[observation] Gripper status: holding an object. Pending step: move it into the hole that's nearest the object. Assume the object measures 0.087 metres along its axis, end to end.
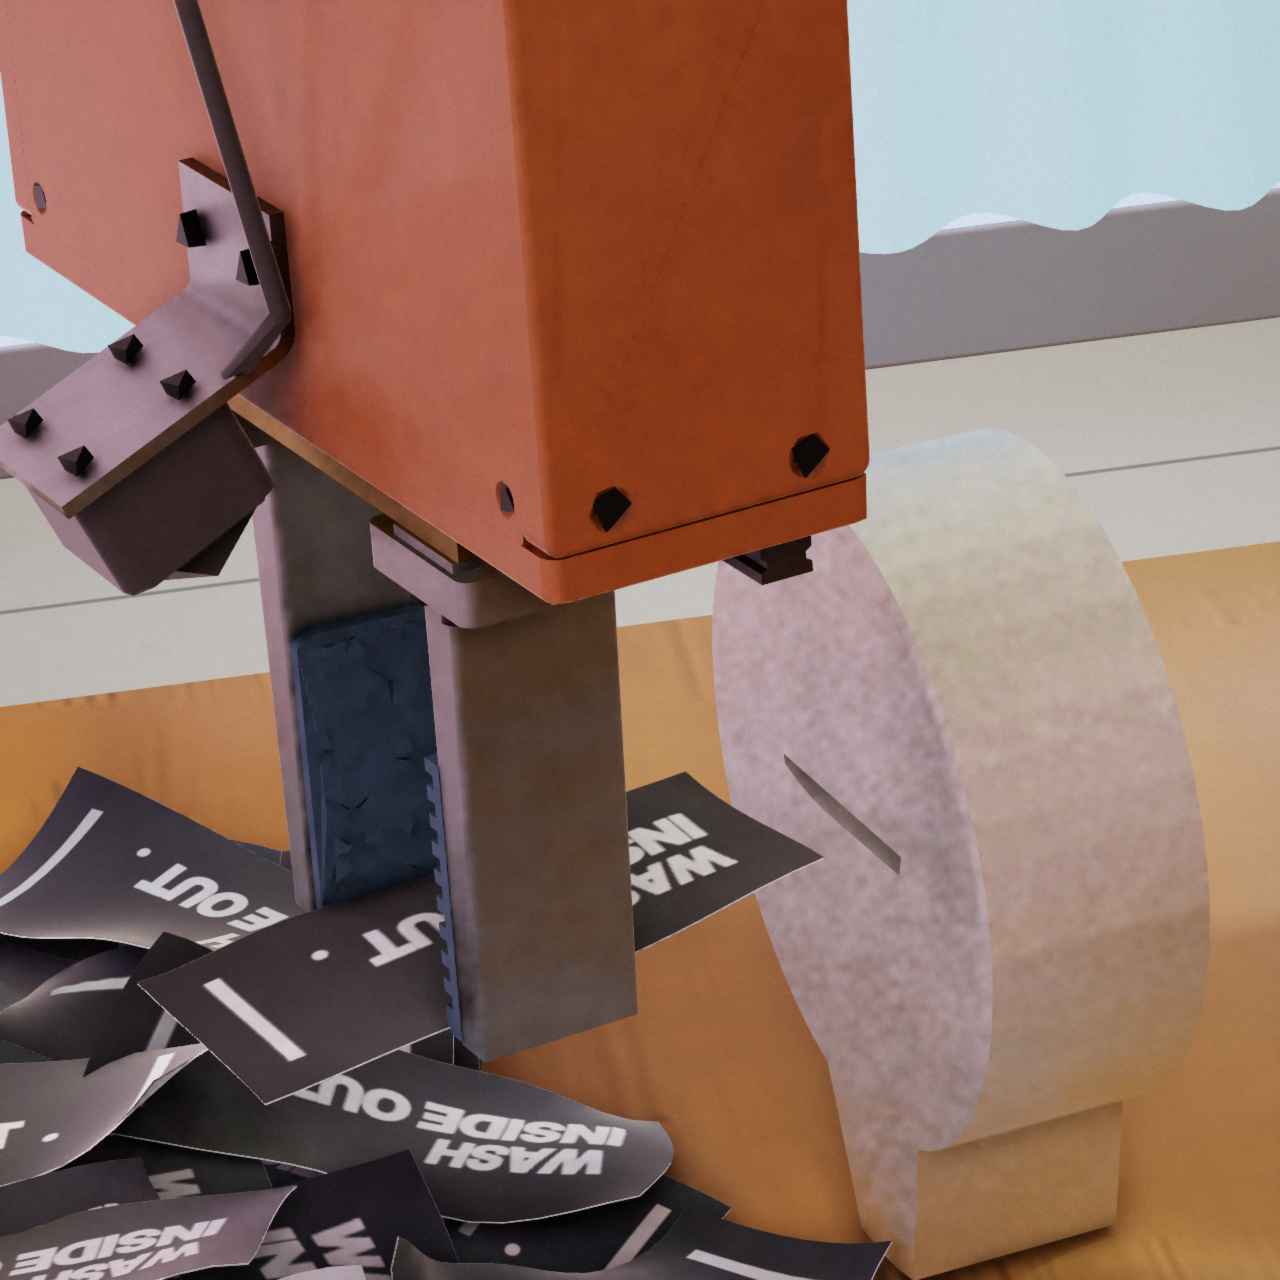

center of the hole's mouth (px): [841, 815]
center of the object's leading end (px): [759, 817]
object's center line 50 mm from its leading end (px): [444, 945]
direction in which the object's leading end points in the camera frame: [0.86, -0.33, 0.38]
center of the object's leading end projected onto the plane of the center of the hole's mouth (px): [824, 801]

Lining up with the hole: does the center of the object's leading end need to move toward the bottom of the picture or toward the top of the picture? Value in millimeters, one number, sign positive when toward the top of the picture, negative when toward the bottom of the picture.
-3

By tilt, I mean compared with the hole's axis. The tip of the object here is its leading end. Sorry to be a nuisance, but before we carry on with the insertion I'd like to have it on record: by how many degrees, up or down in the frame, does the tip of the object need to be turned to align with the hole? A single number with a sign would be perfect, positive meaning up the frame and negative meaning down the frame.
-7°

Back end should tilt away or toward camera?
away

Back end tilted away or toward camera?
toward

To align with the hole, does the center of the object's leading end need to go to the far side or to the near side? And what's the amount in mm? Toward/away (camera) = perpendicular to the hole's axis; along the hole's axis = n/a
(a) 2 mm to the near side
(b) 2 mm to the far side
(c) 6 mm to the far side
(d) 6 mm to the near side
d
